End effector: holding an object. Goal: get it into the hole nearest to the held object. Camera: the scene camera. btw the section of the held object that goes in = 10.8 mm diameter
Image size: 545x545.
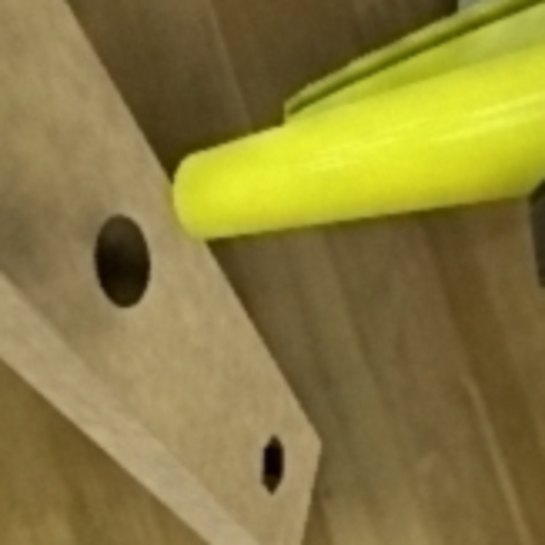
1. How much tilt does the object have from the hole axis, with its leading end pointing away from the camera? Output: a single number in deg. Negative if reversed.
9.5
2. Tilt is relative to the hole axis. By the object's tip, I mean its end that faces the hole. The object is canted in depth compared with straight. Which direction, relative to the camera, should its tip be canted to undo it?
Toward the camera
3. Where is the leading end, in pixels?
(199,197)
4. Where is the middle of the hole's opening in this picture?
(124,261)
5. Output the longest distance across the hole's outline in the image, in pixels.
94 px
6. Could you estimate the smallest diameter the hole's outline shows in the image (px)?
55 px
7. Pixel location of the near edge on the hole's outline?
(95,267)
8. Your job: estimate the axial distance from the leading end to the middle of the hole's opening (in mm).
15.0 mm
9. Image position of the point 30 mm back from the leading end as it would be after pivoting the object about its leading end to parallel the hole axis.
(500,138)
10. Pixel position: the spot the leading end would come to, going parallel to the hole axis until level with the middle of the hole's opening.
(106,215)
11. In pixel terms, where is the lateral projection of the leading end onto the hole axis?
(215,250)
